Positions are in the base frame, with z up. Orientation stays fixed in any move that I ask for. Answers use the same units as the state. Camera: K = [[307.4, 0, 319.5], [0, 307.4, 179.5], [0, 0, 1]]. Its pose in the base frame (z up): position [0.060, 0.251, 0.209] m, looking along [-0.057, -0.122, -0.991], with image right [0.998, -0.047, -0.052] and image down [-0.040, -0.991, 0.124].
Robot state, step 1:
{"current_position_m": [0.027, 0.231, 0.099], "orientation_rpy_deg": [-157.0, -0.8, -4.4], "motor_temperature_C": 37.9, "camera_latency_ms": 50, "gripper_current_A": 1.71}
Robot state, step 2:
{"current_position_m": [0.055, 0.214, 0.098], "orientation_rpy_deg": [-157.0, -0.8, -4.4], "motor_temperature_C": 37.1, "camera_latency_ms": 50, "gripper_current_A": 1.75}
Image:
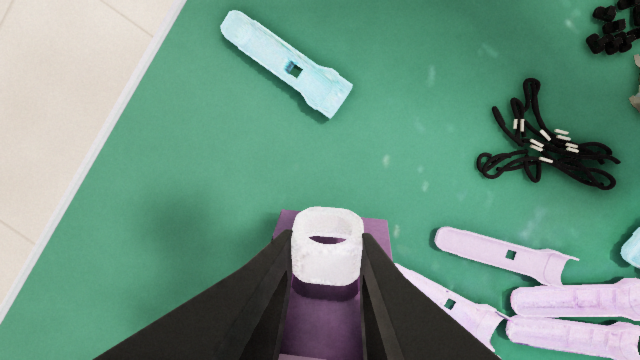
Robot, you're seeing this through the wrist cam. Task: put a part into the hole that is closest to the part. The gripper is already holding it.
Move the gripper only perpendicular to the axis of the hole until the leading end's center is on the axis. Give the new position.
[0.056, 0.216, 0.094]
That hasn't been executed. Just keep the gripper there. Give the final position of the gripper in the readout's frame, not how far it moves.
[0.055, 0.214, 0.098]
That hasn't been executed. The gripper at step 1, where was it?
[0.027, 0.231, 0.099]
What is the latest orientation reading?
[-157.0, -0.8, -4.4]
